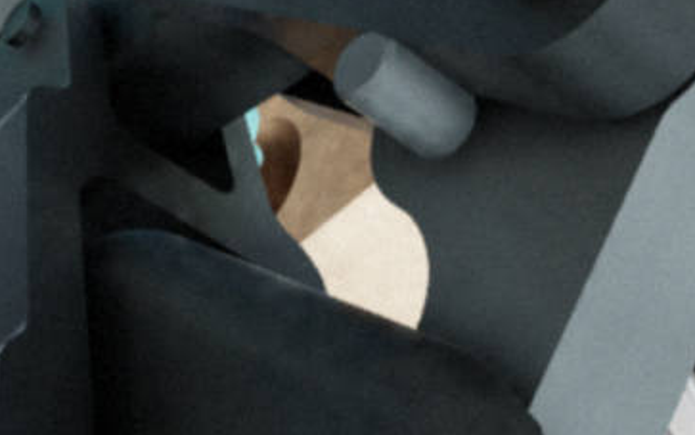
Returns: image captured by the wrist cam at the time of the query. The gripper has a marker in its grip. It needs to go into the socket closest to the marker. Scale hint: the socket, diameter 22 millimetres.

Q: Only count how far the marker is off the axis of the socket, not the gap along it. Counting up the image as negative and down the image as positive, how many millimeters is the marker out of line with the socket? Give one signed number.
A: -3.1 mm

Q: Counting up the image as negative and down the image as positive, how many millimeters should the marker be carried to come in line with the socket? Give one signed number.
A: +3.1 mm

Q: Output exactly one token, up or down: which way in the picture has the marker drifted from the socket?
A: up

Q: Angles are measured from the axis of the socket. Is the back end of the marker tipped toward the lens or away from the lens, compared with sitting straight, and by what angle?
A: Toward the lens, 3°

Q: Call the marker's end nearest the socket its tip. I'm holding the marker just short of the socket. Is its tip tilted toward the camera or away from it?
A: Away from the camera.

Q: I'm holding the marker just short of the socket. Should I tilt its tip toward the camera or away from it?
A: Toward the camera.

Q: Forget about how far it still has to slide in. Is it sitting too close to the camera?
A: Yes

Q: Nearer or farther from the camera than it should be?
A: nearer

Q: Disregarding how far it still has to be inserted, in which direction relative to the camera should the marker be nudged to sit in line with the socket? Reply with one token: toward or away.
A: away
